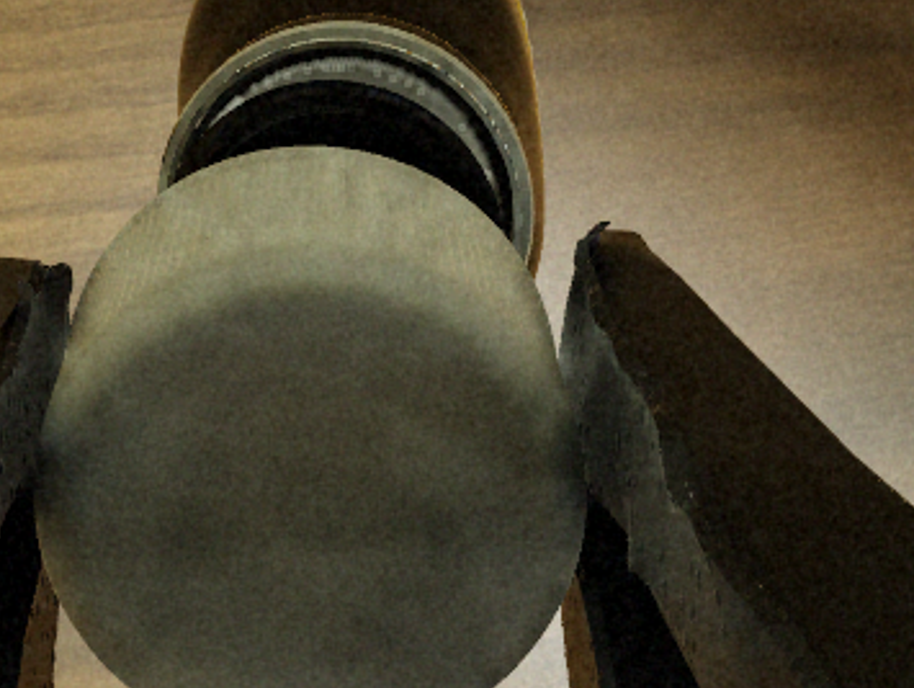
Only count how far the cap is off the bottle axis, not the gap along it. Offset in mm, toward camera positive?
-3.6 mm

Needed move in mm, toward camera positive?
3.6 mm

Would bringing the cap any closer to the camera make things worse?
No

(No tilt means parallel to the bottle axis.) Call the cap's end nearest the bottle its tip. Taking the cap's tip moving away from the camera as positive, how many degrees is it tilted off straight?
-5°

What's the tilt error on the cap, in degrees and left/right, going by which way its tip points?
7° left

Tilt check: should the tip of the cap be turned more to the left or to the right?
right
